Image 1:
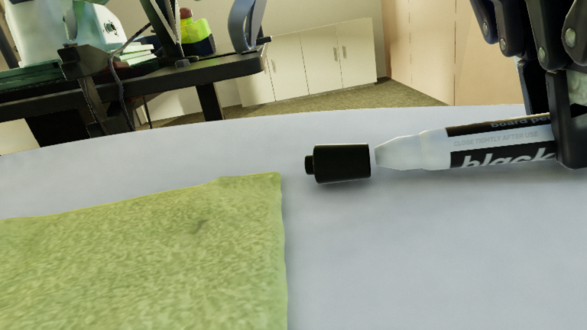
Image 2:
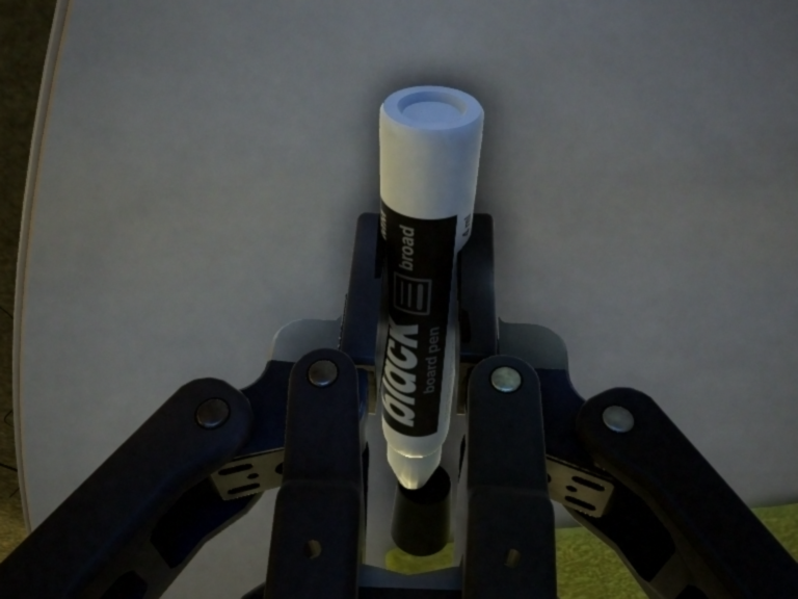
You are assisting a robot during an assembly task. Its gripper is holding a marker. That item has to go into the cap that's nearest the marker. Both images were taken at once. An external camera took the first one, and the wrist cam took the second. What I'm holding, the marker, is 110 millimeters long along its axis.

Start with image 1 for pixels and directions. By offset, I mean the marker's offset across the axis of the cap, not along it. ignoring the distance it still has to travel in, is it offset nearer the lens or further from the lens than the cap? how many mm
further from the lens, 3.0 mm

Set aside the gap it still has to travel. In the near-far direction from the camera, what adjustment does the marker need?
Move it nearer the camera.

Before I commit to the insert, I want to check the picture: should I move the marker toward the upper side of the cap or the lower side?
Move it toward the lower side in the picture.

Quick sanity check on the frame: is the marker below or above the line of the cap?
Above

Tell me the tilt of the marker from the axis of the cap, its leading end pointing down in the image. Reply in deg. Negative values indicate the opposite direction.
2

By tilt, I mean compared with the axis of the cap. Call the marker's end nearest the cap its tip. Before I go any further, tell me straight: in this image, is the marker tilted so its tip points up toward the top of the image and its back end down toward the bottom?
No

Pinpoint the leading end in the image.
(375, 156)

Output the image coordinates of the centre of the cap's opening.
(368, 160)

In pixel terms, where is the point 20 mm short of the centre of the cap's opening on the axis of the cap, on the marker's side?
(417, 157)

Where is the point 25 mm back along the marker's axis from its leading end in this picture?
(436, 149)

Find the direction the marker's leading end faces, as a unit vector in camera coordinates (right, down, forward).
[-0.95, 0.11, 0.29]

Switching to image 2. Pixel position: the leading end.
(412, 476)

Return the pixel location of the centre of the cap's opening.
(424, 482)

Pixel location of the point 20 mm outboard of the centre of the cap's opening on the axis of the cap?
(428, 435)

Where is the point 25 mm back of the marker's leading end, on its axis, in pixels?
(415, 418)

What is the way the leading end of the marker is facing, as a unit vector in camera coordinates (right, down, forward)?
[-0.02, 0.76, 0.65]

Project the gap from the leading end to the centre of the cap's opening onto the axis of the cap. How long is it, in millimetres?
2.8 mm

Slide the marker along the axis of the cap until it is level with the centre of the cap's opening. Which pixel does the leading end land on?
(412, 483)

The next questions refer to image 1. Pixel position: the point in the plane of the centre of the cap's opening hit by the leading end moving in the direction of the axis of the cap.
(368, 156)
